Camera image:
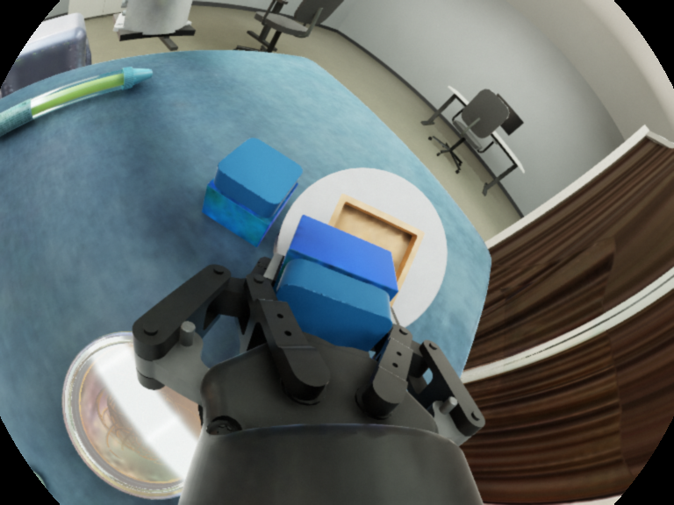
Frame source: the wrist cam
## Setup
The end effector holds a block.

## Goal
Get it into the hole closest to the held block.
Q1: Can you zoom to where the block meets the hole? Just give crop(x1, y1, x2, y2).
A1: crop(150, 90, 480, 420)
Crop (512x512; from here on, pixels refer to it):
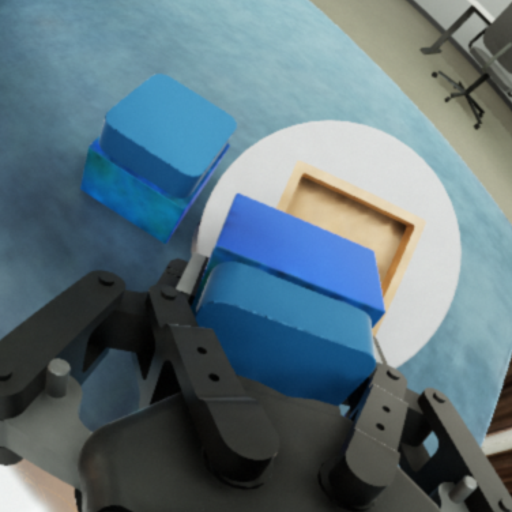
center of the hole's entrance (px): [335, 257]
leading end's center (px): [278, 277]
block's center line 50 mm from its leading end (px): [266, 365]
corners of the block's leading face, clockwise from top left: [236, 191], [375, 251], [310, 342], [193, 299]
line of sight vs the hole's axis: 9.9 degrees
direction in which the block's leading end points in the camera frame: [0.06, -0.57, 0.82]

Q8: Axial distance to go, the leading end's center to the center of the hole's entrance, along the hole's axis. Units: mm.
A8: Unclear when looking along the axis: probably 3 to 24 mm. A side view would settle it.
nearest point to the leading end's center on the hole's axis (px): [342, 260]
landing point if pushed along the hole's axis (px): [277, 271]

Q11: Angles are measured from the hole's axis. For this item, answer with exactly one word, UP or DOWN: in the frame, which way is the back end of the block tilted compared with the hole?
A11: DOWN

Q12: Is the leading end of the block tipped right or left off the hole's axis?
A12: right

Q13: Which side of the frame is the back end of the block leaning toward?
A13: Left

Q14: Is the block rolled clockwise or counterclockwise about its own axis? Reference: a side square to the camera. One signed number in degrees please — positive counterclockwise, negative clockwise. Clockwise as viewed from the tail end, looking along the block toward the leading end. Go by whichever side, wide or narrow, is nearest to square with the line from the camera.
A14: -17.1

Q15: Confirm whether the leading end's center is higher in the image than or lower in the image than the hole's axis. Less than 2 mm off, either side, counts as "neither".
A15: lower

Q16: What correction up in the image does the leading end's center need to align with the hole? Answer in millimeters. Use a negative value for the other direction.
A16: 7.1
